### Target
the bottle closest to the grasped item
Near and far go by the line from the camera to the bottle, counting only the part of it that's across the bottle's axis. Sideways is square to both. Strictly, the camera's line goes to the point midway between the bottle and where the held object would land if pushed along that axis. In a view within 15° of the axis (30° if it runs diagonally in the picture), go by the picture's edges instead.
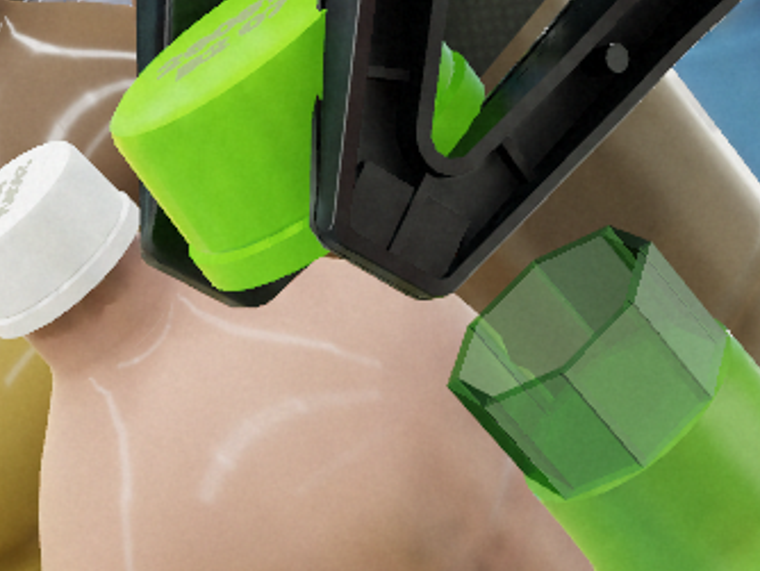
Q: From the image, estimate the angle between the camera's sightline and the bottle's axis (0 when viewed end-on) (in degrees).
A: 64.8
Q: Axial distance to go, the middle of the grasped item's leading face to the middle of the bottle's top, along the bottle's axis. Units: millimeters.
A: 26.6 mm
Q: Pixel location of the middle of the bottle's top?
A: [548, 314]
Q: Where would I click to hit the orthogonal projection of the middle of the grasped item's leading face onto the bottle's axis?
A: [389, 127]
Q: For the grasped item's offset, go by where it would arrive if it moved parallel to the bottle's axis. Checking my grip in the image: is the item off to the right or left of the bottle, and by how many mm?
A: Left, 6.6 mm
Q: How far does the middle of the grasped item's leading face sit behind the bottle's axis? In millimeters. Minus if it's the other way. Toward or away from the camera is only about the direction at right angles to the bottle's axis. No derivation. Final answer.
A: -3.6
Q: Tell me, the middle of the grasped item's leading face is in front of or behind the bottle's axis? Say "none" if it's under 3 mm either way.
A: in front
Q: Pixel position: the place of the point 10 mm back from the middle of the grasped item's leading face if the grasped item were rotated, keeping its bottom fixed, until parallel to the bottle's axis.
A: [280, 106]
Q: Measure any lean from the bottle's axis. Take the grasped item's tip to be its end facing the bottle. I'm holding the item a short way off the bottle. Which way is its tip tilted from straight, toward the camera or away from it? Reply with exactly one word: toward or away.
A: toward
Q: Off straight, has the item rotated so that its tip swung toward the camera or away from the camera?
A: Toward the camera
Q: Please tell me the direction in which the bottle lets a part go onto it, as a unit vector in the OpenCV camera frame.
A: [0.57, 0.69, 0.45]
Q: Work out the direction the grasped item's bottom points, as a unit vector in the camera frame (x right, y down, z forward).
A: [0.54, 0.75, 0.38]
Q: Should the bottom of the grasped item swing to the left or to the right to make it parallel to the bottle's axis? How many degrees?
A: 3.7° right
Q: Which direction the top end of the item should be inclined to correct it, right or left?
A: It should be inclined to the left.
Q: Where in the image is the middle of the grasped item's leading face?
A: [345, 181]
